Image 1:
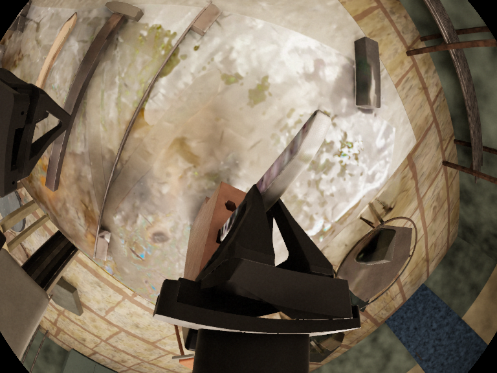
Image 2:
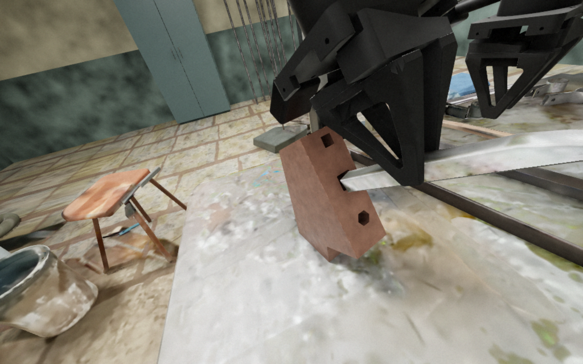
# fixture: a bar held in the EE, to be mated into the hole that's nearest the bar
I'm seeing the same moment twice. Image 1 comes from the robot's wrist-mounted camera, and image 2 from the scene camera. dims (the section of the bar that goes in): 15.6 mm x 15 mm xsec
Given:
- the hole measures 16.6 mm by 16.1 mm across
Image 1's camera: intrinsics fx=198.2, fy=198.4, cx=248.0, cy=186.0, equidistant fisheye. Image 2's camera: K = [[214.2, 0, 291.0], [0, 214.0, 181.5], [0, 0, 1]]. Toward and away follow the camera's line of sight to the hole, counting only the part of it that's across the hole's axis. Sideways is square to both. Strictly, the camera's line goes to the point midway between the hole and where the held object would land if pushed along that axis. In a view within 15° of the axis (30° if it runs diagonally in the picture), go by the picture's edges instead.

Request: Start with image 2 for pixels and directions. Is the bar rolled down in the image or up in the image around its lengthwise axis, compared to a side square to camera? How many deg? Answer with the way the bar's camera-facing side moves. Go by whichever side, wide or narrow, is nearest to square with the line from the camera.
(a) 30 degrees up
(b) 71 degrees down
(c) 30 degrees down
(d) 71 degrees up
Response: c

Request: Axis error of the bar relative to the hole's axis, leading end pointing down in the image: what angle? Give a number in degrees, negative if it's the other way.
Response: +3

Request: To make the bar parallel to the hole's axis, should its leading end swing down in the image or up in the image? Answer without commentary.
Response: up

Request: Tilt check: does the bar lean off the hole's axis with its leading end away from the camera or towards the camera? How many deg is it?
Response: towards, 3 degrees

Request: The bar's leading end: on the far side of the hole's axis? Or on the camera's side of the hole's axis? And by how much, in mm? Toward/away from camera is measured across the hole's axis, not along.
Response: camera's side, 1 mm

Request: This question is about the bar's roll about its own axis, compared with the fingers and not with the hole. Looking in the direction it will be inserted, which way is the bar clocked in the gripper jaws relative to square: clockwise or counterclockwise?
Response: Counterclockwise

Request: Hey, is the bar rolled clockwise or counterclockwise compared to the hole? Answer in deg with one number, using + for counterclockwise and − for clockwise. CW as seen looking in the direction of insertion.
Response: +11

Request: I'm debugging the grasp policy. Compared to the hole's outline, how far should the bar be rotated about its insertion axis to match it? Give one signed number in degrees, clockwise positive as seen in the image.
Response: 11°
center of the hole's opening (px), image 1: [224, 238]
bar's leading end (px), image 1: [227, 236]
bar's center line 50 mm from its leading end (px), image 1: [248, 212]
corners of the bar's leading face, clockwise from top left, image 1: [220, 228], [233, 230], [234, 244], [220, 242]
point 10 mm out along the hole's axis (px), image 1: [228, 234]
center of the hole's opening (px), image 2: [346, 180]
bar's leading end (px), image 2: [348, 181]
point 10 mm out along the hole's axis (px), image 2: [352, 179]
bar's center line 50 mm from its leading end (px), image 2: [391, 174]
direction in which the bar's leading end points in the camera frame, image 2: [-0.43, 0.12, 0.90]
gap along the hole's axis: 3 mm
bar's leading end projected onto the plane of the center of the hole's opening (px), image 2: [345, 182]
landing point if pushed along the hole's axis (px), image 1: [225, 237]

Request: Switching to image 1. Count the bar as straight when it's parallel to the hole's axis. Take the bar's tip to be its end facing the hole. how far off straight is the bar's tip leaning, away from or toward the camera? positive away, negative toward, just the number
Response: +4°

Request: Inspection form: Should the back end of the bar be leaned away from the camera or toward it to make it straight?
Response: The back end should be leaned 4° away from the camera.
